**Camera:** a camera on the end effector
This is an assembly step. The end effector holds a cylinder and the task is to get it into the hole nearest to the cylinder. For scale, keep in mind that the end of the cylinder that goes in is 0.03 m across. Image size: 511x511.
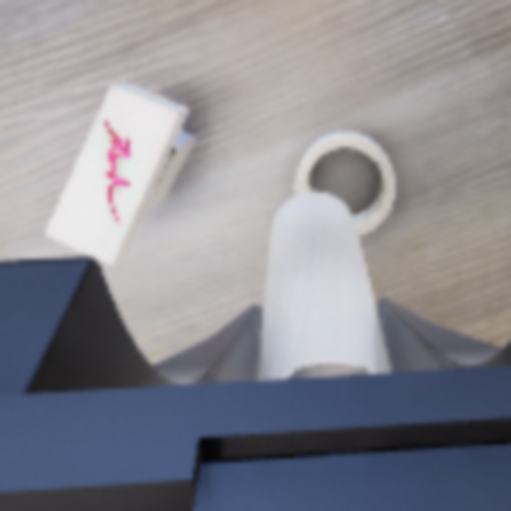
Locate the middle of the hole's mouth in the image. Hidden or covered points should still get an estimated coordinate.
(345, 186)
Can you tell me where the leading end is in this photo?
(314, 233)
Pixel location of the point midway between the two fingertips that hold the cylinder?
(317, 315)
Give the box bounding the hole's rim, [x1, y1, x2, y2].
[305, 146, 385, 227]
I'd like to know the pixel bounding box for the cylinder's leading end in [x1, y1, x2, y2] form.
[271, 191, 356, 274]
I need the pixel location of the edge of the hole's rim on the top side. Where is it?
(345, 146)
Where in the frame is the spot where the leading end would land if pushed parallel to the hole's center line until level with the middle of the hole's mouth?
(317, 206)
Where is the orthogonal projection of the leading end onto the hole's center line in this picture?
(346, 210)
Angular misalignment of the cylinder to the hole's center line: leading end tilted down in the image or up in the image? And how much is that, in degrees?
Up, 7.3°
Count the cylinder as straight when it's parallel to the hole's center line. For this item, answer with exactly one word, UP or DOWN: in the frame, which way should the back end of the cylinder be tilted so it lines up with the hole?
UP
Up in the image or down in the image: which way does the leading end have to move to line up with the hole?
Up
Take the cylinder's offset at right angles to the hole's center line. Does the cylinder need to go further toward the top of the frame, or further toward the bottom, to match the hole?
Further toward the top
